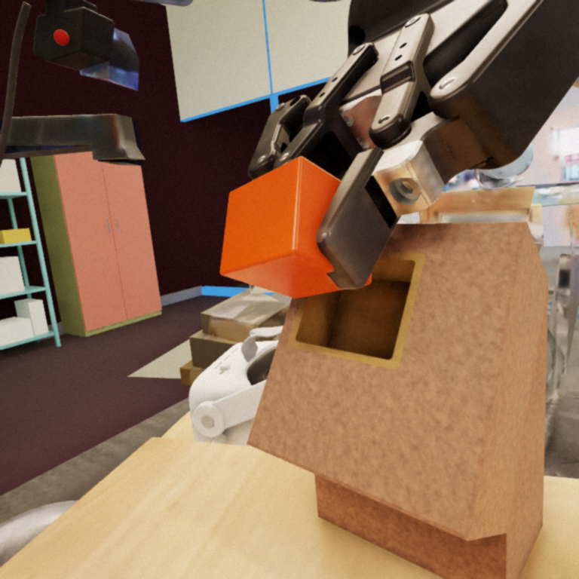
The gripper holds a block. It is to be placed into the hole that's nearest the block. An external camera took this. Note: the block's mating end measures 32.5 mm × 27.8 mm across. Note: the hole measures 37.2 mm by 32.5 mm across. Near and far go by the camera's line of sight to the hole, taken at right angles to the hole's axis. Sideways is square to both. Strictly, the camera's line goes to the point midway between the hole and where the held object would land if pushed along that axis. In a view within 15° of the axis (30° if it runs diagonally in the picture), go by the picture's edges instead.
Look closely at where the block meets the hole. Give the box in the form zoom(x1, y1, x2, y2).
zoom(180, 140, 490, 450)
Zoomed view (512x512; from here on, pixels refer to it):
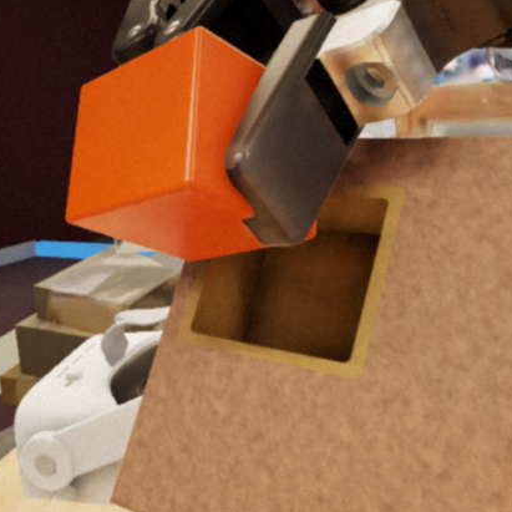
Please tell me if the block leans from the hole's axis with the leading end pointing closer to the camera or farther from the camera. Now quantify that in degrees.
Closer, 3.7 degrees
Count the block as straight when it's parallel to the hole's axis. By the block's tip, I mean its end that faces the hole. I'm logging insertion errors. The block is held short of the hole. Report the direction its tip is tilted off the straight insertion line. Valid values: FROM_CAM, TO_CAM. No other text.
TO_CAM
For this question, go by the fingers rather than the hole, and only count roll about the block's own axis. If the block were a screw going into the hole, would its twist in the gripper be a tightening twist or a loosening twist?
It would be a loosening twist of 8.0 degrees.
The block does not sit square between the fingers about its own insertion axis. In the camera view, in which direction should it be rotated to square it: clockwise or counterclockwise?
Clockwise
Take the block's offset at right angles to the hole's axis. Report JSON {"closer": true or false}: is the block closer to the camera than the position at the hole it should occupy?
{"closer": false}
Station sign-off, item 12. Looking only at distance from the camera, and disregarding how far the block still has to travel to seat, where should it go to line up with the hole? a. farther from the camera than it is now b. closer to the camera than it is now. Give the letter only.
b
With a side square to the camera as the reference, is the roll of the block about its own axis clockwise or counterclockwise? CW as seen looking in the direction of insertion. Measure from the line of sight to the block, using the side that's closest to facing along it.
Counterclockwise
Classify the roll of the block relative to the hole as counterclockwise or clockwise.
Counterclockwise
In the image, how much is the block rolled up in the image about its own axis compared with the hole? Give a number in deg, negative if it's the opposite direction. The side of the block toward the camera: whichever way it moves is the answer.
10.7
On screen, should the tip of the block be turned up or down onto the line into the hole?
down
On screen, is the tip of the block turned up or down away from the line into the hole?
up
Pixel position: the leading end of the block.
(252, 185)
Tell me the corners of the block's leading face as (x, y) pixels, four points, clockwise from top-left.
(199, 142), (321, 99), (319, 239), (191, 263)
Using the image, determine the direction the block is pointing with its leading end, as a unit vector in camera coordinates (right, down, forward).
[0.72, 0.24, 0.65]
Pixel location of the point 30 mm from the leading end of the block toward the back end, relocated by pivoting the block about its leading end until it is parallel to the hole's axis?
(163, 110)
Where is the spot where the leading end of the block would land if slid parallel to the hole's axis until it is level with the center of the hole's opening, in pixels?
(277, 206)
